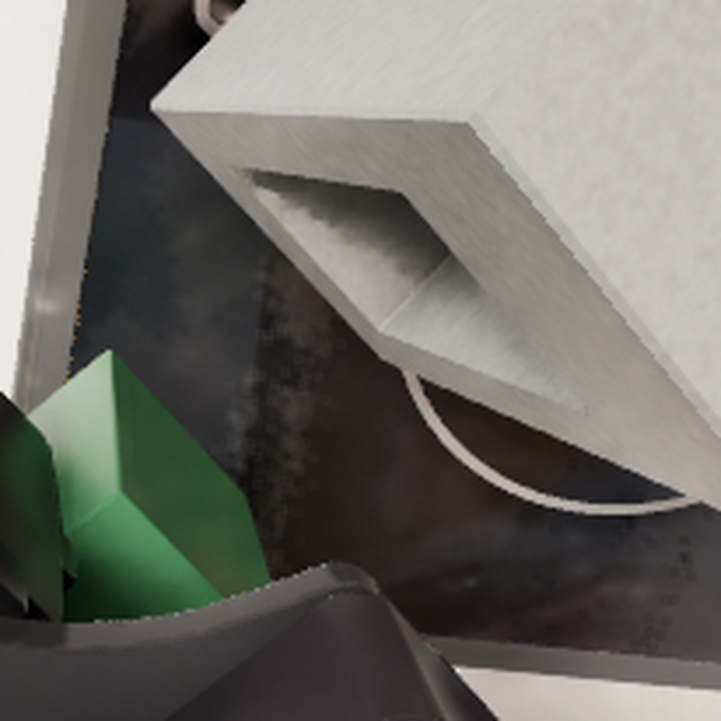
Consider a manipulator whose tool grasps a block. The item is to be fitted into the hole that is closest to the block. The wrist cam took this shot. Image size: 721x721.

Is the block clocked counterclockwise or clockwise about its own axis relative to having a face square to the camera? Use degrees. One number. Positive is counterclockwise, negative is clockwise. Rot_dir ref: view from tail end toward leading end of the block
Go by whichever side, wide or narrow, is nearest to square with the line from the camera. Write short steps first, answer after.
Across its leading end, its midline runs from (114, 407) to (270, 574)
Square to the camera, that would run from (119, 396) to (272, 593)
So it's rolled about 24° clockwise
Answer: -24

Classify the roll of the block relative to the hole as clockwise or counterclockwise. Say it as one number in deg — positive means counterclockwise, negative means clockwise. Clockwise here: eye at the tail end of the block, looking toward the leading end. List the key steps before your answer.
Across its leading end, its midline runs from (114, 407) to (270, 574)
Matched to the hole, that would run from (114, 411) to (269, 570)
So it's rolled about 4° counterclockwise
Answer: 4

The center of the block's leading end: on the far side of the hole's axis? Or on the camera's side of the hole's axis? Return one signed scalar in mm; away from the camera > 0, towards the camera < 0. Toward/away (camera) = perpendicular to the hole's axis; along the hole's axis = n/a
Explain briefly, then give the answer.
Leading end at (194, 493), hole at (388, 275)
Gap along the axis ≈ 31.5 mm
Pushed straight in, it lands at (399, 275)
Its miss has a component of 7.6 px towards the camera
Scale that way ≈ 2.26 px/mm
Offset = 7.6 / 2.26 = 3.4 mm
Answer: -3.4

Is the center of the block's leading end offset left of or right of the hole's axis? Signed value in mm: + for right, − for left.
0.8

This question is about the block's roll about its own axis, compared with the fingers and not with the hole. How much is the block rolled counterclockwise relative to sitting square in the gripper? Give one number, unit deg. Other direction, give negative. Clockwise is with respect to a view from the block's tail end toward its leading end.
0

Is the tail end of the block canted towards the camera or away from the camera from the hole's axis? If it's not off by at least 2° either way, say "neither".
Away

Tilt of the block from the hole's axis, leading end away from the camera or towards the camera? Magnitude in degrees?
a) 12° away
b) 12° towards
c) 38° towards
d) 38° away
b

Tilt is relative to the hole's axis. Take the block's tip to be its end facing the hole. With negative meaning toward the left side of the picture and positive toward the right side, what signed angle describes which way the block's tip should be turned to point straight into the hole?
-9°
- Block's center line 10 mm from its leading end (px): (122, 549)
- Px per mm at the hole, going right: 9.3
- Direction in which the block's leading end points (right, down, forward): [0.76, -0.62, -0.20]
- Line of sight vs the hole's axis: 77°
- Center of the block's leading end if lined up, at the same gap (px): (189, 488)
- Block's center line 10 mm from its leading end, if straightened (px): (129, 563)
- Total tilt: 15°
